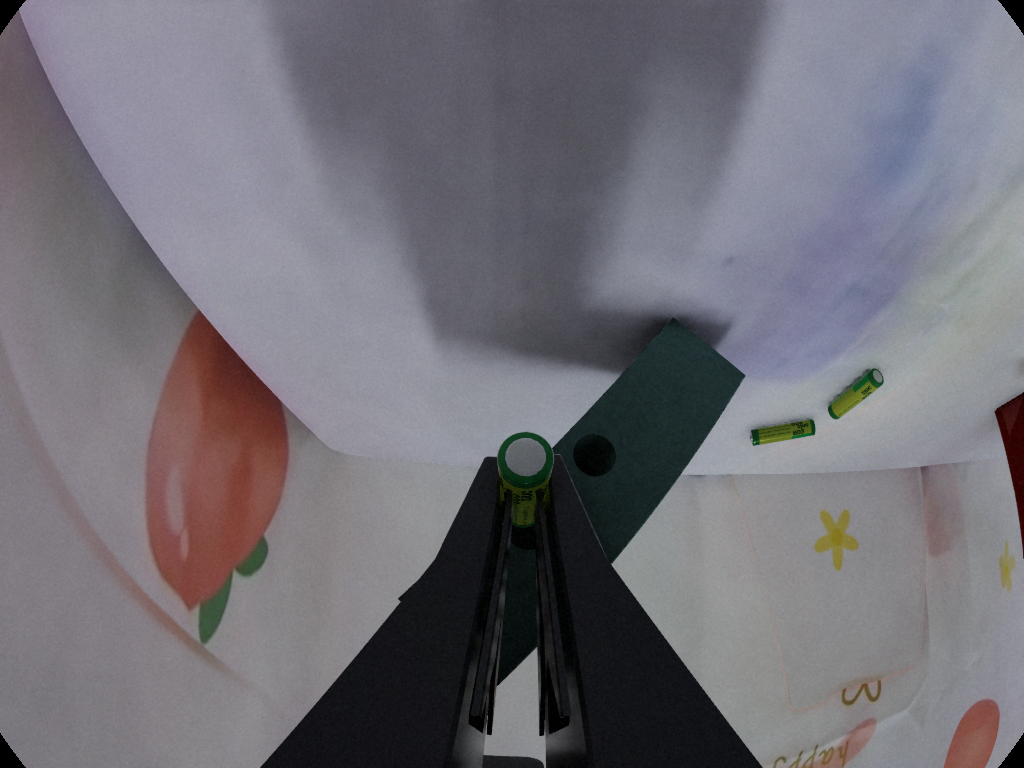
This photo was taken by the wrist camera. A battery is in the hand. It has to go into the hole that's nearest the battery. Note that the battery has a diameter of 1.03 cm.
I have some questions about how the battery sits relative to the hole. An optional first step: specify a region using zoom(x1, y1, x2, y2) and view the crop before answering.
zoom(440, 440, 580, 580)
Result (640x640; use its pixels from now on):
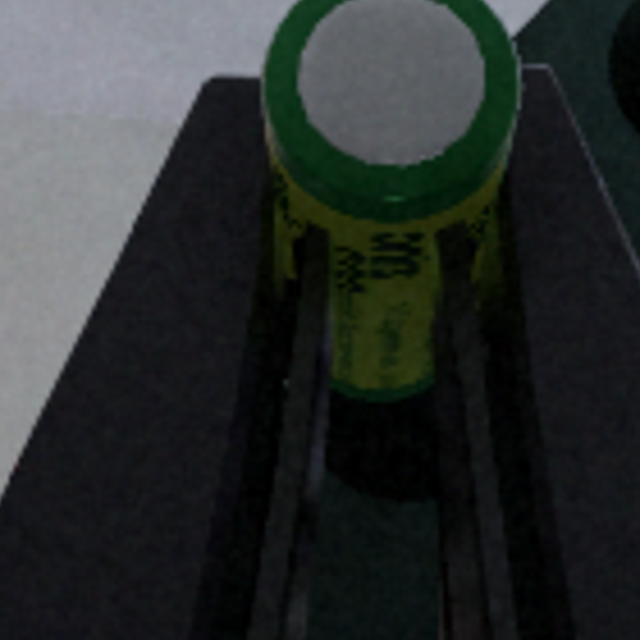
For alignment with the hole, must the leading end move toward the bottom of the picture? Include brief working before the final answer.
Leading end at x=378, y=322, hole at x=405, y=394
Gap along the axis ≈ 0.2 mm
Pushed straight in, it lands at x=378, y=323
Its miss has a component of 71.7 px toward the top of the picture
Scale that way ≈ 16.23 px/mm
Offset = 71.7 / 16.23 = 4.4 mm
=> Yes
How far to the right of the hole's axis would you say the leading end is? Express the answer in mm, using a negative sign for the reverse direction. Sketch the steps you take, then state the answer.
Leading end at x=378, y=322, hole at x=405, y=394
Gap along the axis ≈ 0.2 mm
Pushed straight in, it lands at x=378, y=323
Its miss has a component of 27.0 px left
Scale that way ≈ 16.7 px/mm
Offset = 27.0 / 16.7 = 1.6 mm
=> -1.6
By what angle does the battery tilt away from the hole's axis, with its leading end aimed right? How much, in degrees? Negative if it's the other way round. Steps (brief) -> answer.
Leading end at x=378, y=322
30 mm back along its center line: x=386, y=177
If it were straight, that would be at x=432, y=193
The difference has a component of 45.6 px left
At about 21.89 px/mm, that's 45.6 / 21.89 = 2.1 mm
Its tail end leans asin(2.1 / 30) = 4° that way, so its leading end points right
=> 4
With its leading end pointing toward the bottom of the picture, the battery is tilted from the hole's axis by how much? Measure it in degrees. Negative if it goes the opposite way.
1
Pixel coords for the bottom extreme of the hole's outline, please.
x=407, y=502
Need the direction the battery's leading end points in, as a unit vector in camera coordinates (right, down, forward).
[0.01, 0.50, 0.87]
